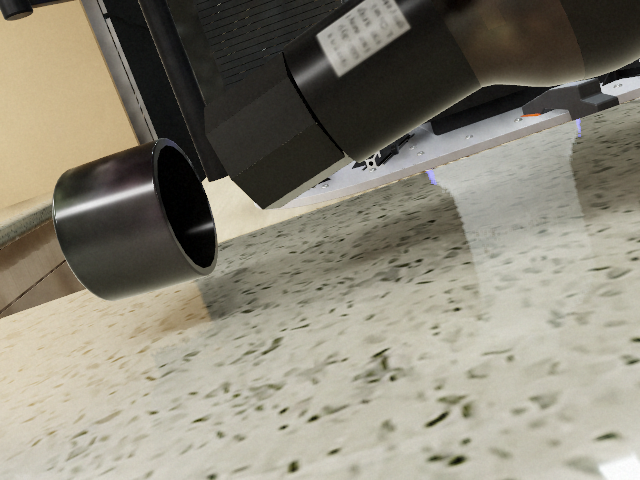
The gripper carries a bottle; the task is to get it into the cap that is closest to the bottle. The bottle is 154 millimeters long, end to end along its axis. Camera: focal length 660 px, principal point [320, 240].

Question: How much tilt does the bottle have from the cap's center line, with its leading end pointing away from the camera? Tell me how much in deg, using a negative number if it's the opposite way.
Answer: 6

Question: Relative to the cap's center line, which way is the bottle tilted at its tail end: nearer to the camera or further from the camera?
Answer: nearer

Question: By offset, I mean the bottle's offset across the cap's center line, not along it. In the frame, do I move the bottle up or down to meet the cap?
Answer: down

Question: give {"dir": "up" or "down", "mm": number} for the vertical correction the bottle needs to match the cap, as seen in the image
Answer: {"dir": "down", "mm": 6.6}

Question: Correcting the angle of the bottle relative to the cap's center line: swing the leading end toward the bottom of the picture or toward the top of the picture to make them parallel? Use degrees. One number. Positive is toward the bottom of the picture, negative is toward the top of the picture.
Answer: -16

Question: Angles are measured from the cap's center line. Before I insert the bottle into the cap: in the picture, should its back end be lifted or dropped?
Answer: Dropped
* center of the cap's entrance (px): [187, 206]
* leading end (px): [242, 159]
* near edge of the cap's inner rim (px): [166, 215]
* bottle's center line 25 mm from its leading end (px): [333, 97]
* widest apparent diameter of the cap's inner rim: 129 px
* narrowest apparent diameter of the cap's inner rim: 42 px
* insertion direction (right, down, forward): [-0.95, 0.27, 0.15]
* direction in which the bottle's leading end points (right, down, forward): [-0.82, 0.50, 0.28]
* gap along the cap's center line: 16.0 mm
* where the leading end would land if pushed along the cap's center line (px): [178, 179]
